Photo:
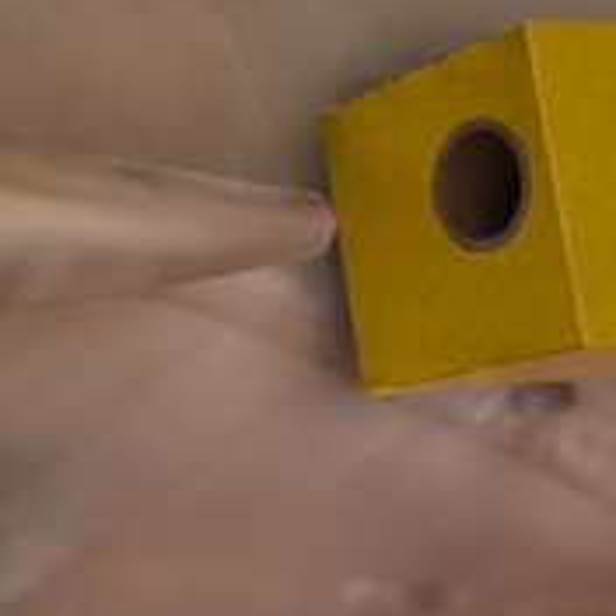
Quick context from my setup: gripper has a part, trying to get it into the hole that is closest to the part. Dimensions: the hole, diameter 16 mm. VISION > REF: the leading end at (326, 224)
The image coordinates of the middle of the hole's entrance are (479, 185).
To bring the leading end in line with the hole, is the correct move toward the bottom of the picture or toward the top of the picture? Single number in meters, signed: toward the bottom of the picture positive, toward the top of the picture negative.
-0.0051

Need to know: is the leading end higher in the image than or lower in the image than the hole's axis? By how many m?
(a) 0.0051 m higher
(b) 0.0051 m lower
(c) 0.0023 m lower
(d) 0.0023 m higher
b

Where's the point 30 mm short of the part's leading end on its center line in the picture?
(139, 227)

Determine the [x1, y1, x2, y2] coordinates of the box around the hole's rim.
[440, 129, 521, 240]

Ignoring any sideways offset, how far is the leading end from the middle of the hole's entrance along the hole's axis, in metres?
0.0272 m

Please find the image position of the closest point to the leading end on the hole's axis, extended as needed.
(327, 187)

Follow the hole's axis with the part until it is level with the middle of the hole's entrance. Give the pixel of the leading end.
(479, 220)

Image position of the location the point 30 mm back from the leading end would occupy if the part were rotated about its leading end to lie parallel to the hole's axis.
(141, 228)
